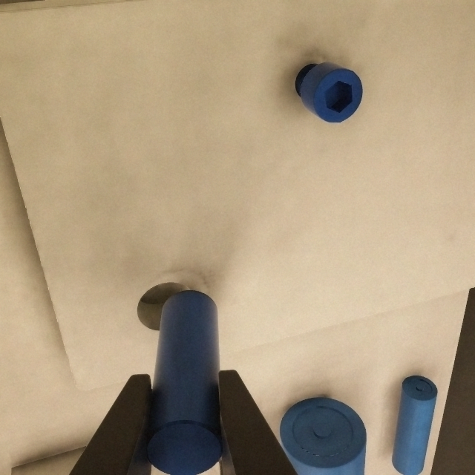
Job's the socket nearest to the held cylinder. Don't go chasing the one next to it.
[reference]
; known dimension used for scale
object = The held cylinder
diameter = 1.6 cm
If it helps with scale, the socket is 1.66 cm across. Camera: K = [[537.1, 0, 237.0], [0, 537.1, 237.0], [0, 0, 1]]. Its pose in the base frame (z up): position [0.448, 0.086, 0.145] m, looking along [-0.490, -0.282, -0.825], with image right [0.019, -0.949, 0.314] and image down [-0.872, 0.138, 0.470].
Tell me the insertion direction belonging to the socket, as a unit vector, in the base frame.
[0.00, 0.00, -1.00]
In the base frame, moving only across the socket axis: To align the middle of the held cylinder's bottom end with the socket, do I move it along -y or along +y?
+y
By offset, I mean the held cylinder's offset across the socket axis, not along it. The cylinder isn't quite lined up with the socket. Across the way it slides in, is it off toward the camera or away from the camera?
away
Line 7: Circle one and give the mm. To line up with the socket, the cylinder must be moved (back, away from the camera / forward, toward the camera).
Forward, toward the camera, 2 mm
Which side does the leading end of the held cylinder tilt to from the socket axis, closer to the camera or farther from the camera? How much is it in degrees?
farther, 7°
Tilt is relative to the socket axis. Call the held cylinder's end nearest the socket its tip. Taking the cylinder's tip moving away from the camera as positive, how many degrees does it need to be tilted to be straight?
-7°
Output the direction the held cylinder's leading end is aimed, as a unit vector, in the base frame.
[-0.05, -0.26, -0.96]
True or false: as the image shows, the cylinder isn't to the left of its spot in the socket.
True
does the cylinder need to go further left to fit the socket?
yes
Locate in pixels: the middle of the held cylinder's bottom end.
x=190, y=312
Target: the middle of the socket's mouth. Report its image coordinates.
x=166, y=307
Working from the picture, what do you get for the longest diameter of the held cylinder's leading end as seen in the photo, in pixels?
56 px
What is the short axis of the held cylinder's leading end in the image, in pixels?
46 px
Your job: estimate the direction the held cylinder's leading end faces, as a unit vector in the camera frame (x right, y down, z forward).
[-0.05, -0.44, 0.89]
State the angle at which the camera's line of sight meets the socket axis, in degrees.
38°
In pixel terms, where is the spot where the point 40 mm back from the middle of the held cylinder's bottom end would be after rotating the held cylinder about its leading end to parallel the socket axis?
x=232, y=417
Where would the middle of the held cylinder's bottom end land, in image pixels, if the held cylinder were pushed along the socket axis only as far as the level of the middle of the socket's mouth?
x=186, y=304
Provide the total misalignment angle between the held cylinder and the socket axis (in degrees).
15°
